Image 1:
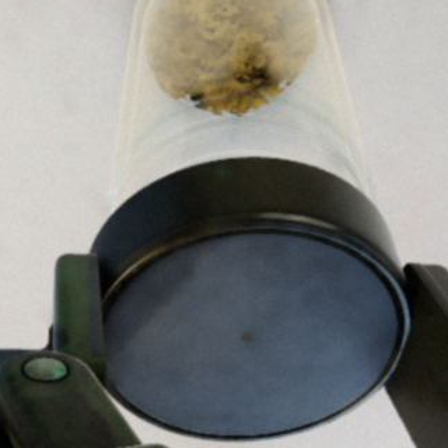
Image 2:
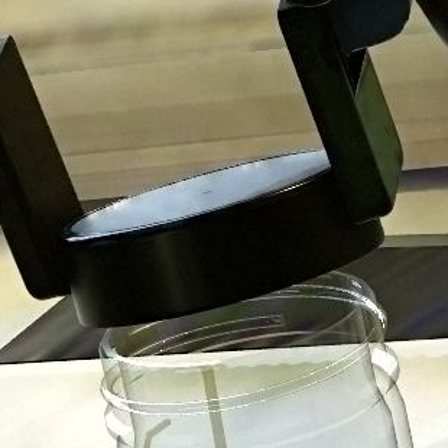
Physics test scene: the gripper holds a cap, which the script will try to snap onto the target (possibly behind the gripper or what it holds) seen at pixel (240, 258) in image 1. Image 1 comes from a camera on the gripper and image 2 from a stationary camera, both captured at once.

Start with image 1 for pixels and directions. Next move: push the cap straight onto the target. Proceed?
Not yet. Swing the cap's rear end 5 degrees left and 8 degrees toward the camera, pivoting on its leading end. Then slide it straight on.
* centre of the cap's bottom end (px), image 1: (237, 279)
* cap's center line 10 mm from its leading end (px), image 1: (244, 323)
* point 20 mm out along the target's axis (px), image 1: (242, 331)
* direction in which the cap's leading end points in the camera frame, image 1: [0.03, -0.68, 0.73]
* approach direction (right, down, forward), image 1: [0.14, -0.57, 0.81]
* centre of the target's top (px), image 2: (235, 314)
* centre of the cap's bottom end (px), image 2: (232, 279)
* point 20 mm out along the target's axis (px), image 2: (211, 195)
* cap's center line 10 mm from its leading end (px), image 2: (215, 218)
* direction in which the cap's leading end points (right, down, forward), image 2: [0.27, 0.95, 0.15]
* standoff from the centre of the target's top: 6 mm
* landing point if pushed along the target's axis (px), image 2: (239, 313)
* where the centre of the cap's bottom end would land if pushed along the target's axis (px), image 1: (237, 260)
